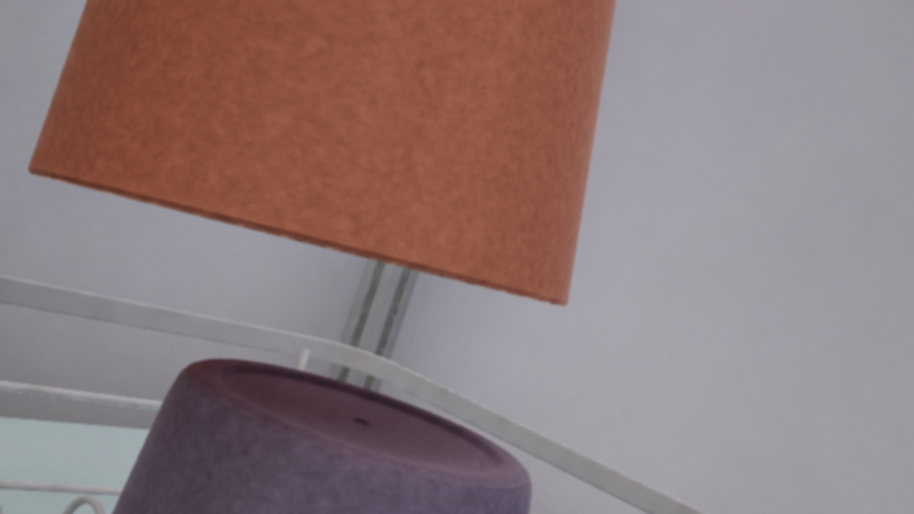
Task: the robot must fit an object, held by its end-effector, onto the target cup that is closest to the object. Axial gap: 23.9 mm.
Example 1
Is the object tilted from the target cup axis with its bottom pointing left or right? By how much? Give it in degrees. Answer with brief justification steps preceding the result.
Bottom at [306, 242]
30 mm back along its center line: [351, 64]
If it were straight, that would be at [365, 66]
The difference has a component of 14.8 px left
At about 6.26 px/mm, that's 14.8 / 6.26 = 2.4 mm
Its top leans asin(2.4 / 30) = 5° that way, so its bottom points right
Answer: Right, 5°

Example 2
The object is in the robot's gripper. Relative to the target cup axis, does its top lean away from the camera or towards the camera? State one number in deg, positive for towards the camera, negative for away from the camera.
-4

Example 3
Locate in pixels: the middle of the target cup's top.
[363, 415]

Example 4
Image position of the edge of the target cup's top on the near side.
[360, 453]

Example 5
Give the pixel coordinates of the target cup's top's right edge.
[533, 469]

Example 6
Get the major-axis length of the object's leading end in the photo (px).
555 px

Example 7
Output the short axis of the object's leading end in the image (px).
8 px

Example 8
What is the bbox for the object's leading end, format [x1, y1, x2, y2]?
[27, 172, 566, 307]

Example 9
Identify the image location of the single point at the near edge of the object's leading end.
[291, 237]

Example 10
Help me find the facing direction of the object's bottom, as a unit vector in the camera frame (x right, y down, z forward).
[-0.24, 0.97, 0.00]

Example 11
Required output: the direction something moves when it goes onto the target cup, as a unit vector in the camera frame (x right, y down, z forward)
[-0.32, 0.94, 0.05]

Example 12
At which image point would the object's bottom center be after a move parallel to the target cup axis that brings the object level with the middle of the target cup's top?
[260, 381]
